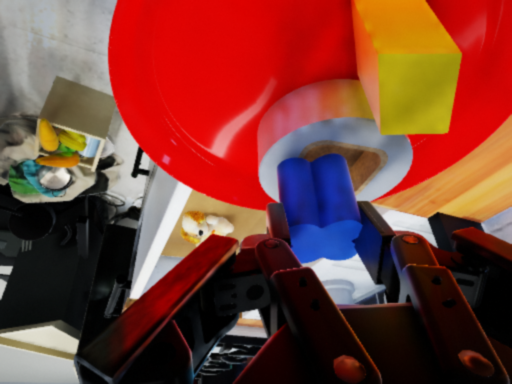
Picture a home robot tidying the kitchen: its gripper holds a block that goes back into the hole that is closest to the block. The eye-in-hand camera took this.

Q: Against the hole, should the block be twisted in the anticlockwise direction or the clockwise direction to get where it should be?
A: clockwise
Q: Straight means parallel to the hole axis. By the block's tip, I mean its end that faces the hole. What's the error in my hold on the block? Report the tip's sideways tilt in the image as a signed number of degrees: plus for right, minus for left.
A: -2°
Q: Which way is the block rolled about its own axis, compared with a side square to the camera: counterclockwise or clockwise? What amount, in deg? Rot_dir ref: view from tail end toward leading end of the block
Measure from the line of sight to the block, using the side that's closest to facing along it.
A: clockwise, 6°
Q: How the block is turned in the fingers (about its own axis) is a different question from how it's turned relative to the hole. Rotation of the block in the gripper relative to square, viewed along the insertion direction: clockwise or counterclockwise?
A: Counterclockwise
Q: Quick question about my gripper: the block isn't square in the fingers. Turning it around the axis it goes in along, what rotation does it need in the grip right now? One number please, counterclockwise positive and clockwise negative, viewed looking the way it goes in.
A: -6°
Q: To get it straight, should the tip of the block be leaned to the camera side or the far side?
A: Lean it 5° to the camera side.
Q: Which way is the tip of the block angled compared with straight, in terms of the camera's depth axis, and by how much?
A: Away from the camera, 5°
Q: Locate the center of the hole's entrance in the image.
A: [333, 173]
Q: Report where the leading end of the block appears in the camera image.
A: [311, 179]
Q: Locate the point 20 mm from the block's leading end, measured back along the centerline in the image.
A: [316, 209]
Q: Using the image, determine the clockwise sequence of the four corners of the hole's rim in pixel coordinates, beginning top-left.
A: [313, 141], [388, 154], [350, 198], [284, 189]
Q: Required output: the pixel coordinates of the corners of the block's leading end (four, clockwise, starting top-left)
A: [275, 158], [348, 151], [342, 196], [279, 202]
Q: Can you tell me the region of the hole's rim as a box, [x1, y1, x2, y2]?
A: [284, 141, 388, 198]
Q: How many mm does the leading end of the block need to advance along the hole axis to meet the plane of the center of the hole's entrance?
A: 1.8 mm
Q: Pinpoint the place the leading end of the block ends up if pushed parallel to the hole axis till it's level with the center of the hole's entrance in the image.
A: [310, 176]
